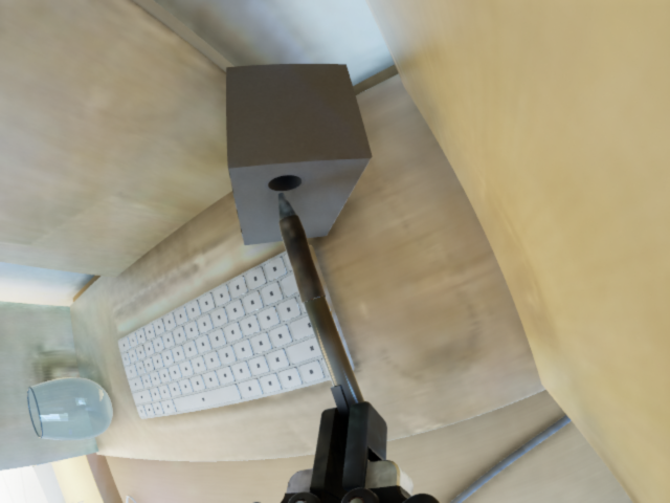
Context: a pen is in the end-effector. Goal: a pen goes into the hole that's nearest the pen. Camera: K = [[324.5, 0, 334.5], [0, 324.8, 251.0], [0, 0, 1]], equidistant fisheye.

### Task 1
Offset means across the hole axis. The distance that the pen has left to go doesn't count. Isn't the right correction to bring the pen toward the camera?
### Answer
Yes

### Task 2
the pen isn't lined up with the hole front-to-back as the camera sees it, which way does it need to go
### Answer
forward, toward the camera

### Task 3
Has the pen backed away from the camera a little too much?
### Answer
Yes

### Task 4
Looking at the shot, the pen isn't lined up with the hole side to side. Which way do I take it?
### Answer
Right

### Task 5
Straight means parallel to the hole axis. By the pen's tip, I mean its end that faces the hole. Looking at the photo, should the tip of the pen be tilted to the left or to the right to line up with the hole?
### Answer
To the right.
